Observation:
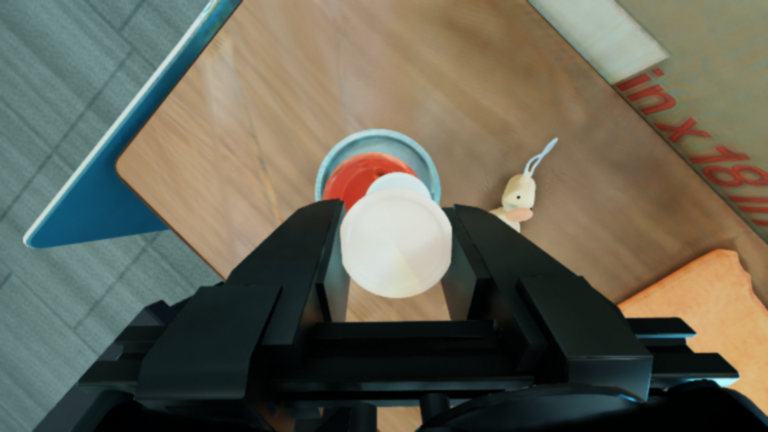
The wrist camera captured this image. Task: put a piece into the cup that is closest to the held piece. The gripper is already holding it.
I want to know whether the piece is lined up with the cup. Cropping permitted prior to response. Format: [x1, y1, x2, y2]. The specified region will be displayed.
[300, 60, 520, 280]
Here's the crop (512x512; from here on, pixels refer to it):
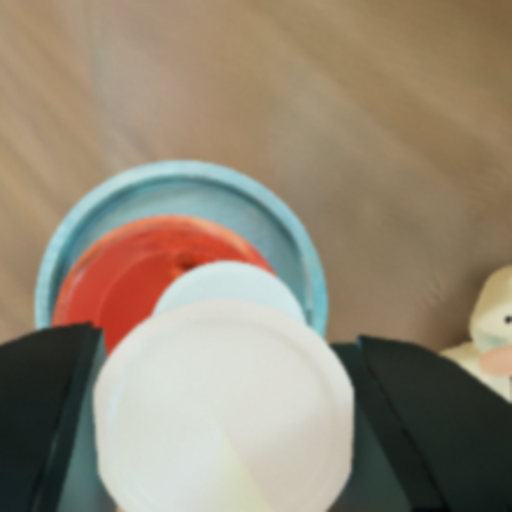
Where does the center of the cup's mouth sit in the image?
(170, 338)
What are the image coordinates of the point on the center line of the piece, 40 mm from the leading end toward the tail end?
(223, 407)
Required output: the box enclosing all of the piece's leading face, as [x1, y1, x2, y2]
[149, 261, 306, 414]
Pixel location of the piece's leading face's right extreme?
(306, 340)
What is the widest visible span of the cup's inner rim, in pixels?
222 px
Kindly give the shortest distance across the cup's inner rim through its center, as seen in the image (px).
217 px
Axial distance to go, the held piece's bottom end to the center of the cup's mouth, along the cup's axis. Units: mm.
Can't tell exactly from nearly end-on: roughly 2 to 14 mm. A side view would settle it.
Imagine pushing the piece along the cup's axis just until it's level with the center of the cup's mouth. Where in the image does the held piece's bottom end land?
(227, 339)
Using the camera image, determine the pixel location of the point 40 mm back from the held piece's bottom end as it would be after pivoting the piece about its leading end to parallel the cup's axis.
(222, 354)
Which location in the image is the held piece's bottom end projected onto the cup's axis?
(167, 339)
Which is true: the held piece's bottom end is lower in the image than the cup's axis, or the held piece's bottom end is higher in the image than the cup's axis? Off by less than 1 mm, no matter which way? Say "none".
none
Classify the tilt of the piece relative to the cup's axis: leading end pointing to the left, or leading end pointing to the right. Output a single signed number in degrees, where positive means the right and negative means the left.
-0.2
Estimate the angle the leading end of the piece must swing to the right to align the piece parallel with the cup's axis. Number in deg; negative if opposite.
0.2
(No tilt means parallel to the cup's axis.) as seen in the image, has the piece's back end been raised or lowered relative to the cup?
it's been lowered.
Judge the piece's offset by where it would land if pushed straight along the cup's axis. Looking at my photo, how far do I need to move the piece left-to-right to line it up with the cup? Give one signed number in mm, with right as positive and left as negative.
-11 mm
